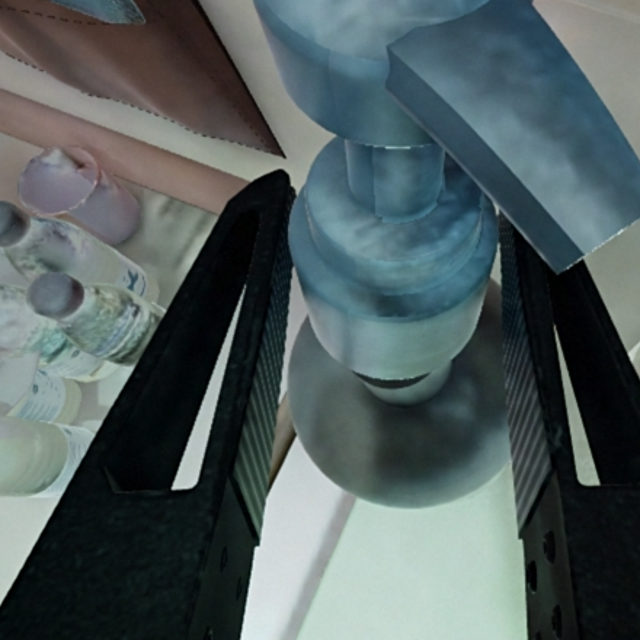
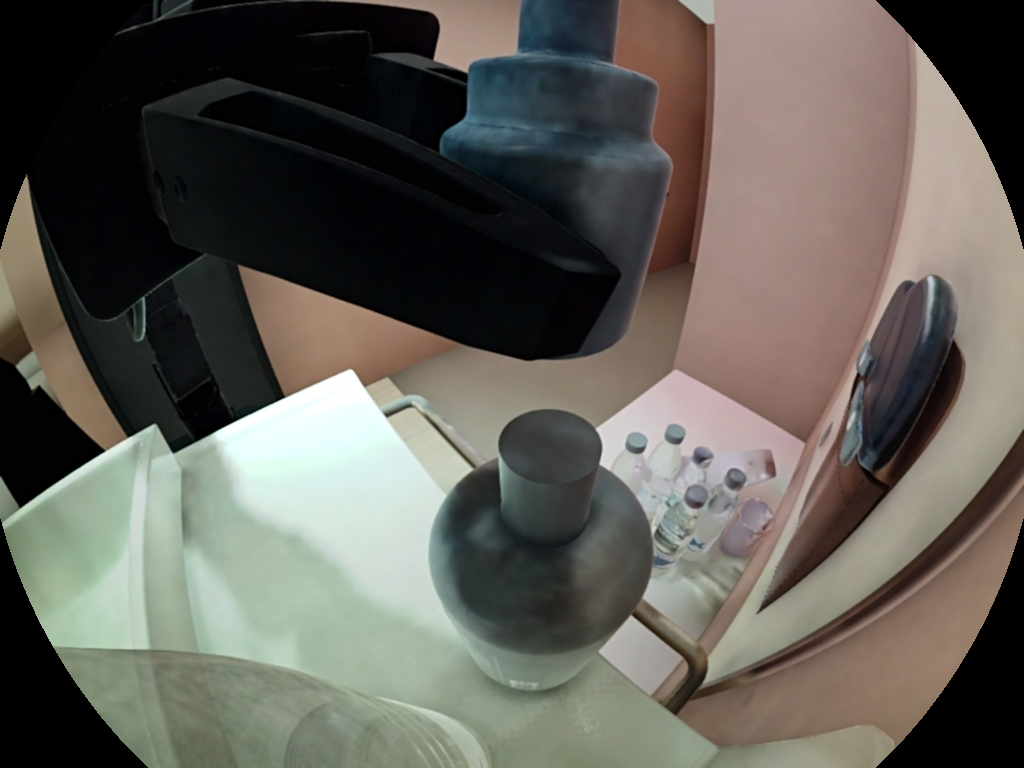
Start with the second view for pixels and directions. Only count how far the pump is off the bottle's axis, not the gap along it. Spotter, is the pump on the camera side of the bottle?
Yes
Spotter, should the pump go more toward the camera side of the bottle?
No
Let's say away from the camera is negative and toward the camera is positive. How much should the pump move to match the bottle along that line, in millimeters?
-3.7 mm
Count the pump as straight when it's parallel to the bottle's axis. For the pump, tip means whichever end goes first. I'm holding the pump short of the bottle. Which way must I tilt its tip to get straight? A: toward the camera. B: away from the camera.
A
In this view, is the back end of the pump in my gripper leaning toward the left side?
No
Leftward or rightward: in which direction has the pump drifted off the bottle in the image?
Leftward
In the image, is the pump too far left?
Yes
